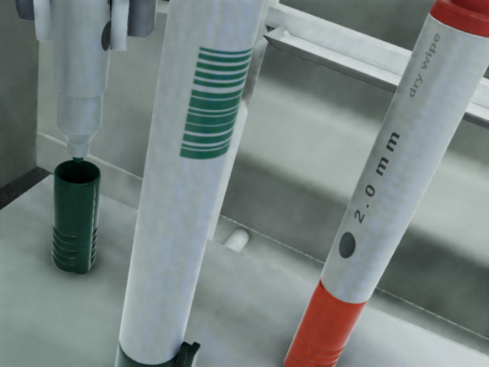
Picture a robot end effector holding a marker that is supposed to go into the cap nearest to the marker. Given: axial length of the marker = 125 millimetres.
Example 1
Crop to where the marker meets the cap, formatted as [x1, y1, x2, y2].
[10, 90, 120, 200]
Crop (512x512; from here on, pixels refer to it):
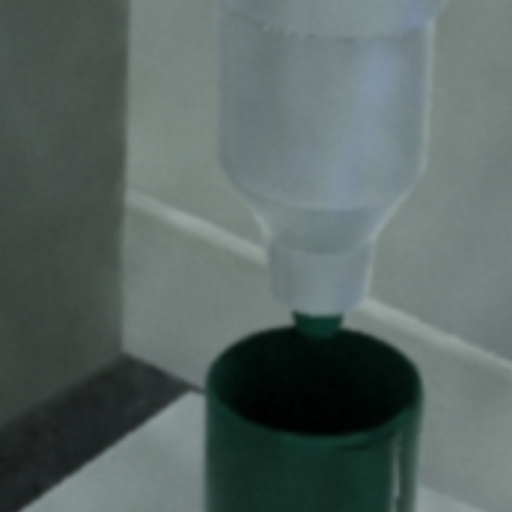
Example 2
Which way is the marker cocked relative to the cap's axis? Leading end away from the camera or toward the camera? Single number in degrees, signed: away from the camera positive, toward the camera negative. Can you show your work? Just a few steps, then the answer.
Leading end at (317, 332)
20 mm back along its center line: (325, 106)
If it were straight, that would be at (334, 99)
The difference has a component of 7.5 px toward the camera
At about 6.9 px/mm, that's 7.5 / 6.9 = 1.1 mm
Its top leans asin(1.1 / 20) = 3° that way, so its leading end points away from the camera
So: +3
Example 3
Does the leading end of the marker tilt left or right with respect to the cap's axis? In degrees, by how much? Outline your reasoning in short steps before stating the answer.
Leading end at (317, 332)
20 mm back along its center line: (325, 106)
If it were straight, that would be at (334, 99)
The difference has a component of 8.9 px left
At about 14.98 px/mm, that's 8.9 / 14.98 = 0.6 mm
Its top leans asin(0.6 / 20) = 2° that way, so its leading end points right
So: 2 deg right
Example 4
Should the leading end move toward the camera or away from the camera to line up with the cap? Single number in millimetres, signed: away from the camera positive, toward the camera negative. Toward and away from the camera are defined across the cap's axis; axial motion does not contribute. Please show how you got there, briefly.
Leading end at (317, 332), cap at (317, 381)
Gap along the axis ≈ 4.9 mm
Pushed straight in, it lands at (313, 385)
Its miss has a component of 3.7 px toward the camera
Scale that way ≈ 7.54 px/mm
Offset = 3.7 / 7.54 = 0.5 mm
So: +0.5
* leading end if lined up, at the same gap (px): (321, 329)
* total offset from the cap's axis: 0.6 mm
